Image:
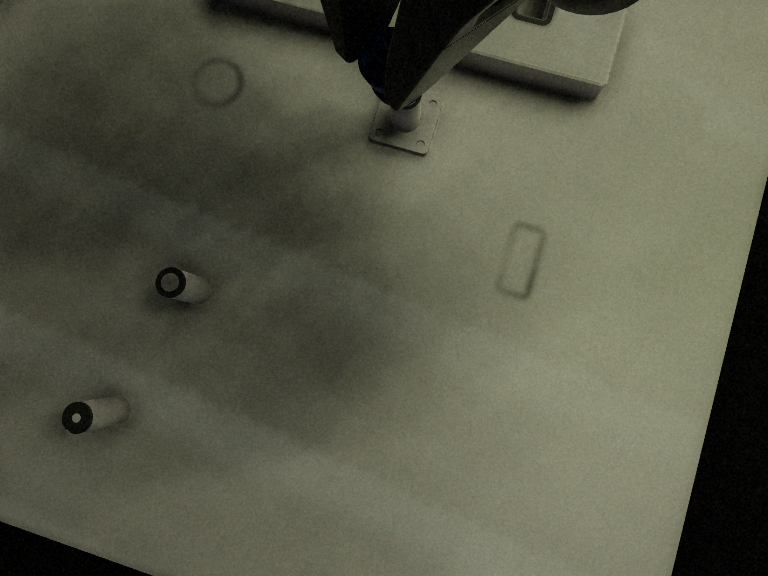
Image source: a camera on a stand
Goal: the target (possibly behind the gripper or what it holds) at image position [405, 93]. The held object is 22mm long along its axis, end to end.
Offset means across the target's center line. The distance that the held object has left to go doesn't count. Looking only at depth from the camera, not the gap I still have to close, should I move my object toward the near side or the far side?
Toward the near side.
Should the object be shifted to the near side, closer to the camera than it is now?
Yes
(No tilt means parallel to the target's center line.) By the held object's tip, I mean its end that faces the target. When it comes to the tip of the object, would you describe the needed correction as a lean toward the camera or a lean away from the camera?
Toward
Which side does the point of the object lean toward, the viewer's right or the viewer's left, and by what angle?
The viewer's right, 12°
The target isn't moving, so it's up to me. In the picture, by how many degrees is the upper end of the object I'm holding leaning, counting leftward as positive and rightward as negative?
12°
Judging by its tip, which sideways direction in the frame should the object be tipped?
Left
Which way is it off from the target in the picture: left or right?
Left
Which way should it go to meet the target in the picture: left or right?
Right
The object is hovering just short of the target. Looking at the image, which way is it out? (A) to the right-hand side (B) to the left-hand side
B
